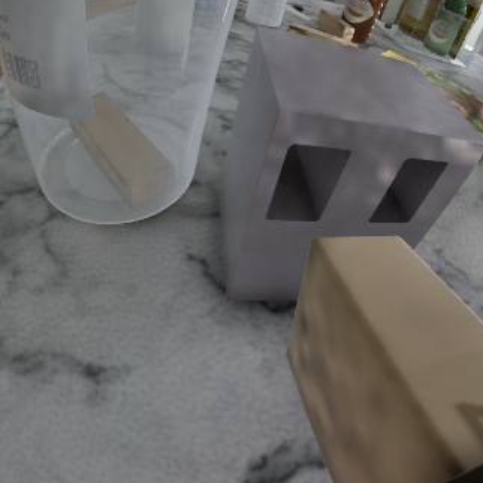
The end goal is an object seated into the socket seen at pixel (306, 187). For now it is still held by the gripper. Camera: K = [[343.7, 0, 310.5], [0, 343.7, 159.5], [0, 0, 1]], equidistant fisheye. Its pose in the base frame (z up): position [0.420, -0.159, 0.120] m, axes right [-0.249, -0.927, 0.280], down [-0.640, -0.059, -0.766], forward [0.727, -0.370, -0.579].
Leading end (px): [338, 300]
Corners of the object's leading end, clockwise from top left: [310, 233], [399, 233], [358, 345], [284, 353]
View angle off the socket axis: 46.5 degrees
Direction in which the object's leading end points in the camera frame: [-0.28, -0.33, 0.90]
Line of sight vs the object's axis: 47.9 degrees
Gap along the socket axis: 39.0 mm
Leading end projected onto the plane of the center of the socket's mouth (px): [293, 148]
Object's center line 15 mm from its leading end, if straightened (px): [366, 388]
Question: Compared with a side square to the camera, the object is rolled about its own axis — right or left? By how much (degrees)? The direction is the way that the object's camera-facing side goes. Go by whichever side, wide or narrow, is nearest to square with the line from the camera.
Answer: 32.7 degrees right
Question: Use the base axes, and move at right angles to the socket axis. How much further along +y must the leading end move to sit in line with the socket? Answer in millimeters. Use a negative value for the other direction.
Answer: -6.8
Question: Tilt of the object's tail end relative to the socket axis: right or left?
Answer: Right
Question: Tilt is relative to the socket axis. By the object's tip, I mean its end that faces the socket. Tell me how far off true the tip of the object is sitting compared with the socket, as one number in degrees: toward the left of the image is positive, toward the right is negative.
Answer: 7.8°
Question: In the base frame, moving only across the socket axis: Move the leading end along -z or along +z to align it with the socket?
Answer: -z
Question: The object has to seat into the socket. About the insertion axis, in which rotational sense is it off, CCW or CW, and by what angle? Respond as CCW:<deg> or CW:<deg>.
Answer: CCW:1.7
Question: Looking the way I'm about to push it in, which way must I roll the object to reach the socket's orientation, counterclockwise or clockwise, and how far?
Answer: Clockwise, 1.7°.
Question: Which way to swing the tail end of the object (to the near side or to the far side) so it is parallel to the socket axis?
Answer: Far side
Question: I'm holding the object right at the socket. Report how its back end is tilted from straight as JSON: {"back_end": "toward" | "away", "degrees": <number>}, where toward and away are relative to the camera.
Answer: {"back_end": "toward", "degrees": 18.6}
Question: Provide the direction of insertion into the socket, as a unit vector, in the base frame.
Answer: [1.00, -0.03, 0.00]
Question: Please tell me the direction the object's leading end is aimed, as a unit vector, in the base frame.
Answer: [0.94, -0.06, -0.34]
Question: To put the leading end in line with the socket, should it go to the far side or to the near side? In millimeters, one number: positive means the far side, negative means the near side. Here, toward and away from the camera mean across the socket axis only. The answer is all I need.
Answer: 14.0
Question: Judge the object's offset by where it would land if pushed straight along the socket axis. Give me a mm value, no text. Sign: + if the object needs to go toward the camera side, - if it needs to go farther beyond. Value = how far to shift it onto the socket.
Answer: -14.0
